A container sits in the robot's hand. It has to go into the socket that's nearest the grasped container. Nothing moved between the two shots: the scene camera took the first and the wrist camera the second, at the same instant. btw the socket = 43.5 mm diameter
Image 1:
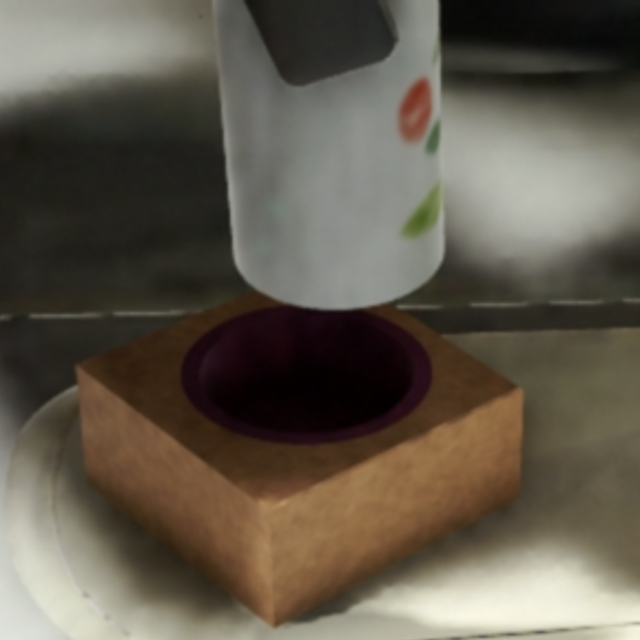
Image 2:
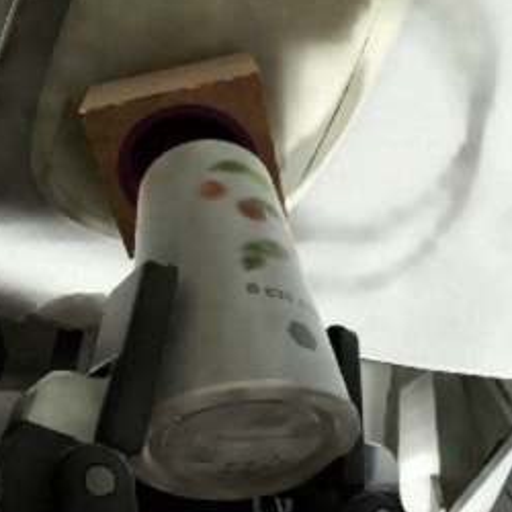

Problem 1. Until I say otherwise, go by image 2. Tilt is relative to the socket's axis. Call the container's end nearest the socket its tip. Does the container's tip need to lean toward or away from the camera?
It needs to lean away from the camera.

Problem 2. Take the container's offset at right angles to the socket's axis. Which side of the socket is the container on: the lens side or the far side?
the lens side

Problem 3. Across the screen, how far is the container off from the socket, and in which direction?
5.4 mm to the right
